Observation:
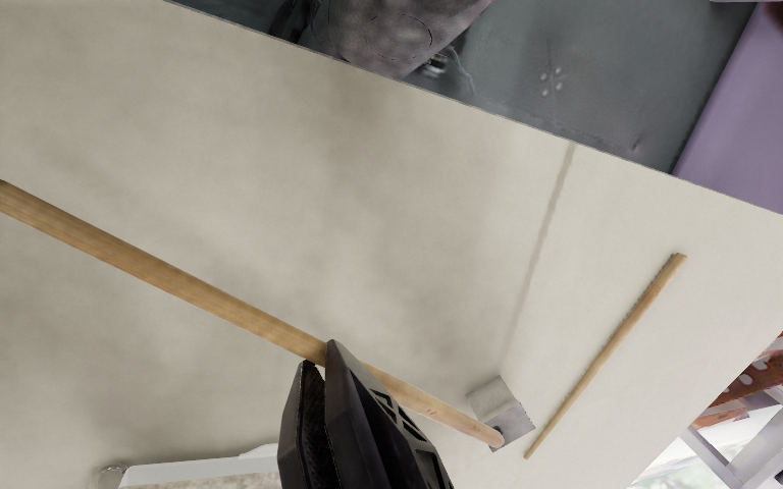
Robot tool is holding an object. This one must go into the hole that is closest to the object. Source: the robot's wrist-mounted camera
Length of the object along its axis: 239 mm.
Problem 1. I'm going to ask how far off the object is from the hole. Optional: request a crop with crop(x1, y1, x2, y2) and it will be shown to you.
crop(440, 379, 550, 489)
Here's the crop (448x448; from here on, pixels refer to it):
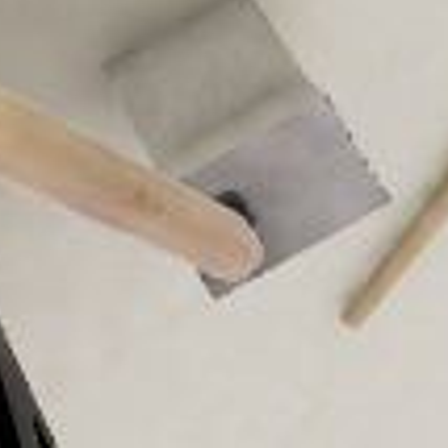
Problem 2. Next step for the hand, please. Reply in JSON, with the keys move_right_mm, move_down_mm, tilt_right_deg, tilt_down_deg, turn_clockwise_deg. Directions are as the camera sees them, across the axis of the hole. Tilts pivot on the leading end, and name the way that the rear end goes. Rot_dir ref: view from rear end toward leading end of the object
{"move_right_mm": -0.7, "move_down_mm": -0.5, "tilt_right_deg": 21, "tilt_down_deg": 16, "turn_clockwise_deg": 0}
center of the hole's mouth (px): (227, 225)
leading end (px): (237, 249)
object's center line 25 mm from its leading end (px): (171, 217)
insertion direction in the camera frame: [0.22, 0.30, 0.93]
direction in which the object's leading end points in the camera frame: [0.54, 0.52, 0.67]
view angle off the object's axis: 21 deg
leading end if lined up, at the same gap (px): (231, 245)
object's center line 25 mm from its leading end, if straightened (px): (246, 284)
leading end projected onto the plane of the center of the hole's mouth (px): (232, 229)
